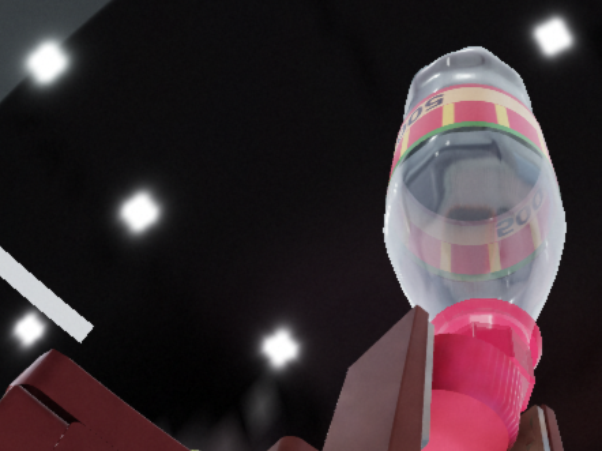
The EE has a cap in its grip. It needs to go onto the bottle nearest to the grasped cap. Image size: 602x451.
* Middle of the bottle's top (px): (485, 390)
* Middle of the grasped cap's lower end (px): (457, 383)
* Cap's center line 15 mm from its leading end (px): (446, 431)
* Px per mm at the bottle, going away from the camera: 3.0
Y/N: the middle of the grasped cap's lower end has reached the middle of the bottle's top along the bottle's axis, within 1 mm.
No
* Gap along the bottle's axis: 8 mm
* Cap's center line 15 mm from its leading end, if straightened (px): (457, 430)
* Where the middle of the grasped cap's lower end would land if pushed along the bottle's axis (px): (456, 362)
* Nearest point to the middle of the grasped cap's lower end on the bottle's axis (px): (486, 412)
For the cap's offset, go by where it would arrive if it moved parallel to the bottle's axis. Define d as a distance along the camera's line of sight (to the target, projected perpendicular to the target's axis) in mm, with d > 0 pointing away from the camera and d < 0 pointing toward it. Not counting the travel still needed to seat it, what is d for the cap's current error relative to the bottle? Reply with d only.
-10
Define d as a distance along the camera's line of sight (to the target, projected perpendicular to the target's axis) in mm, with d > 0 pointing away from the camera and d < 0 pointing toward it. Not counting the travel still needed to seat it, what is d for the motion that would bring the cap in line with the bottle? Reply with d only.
10
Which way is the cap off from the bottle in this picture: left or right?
left
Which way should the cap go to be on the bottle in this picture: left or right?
right
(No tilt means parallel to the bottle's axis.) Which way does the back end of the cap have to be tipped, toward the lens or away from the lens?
Toward the lens
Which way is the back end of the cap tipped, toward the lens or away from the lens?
Away from the lens
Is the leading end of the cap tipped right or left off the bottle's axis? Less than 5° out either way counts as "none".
Right
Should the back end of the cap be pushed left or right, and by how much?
Right, 10°
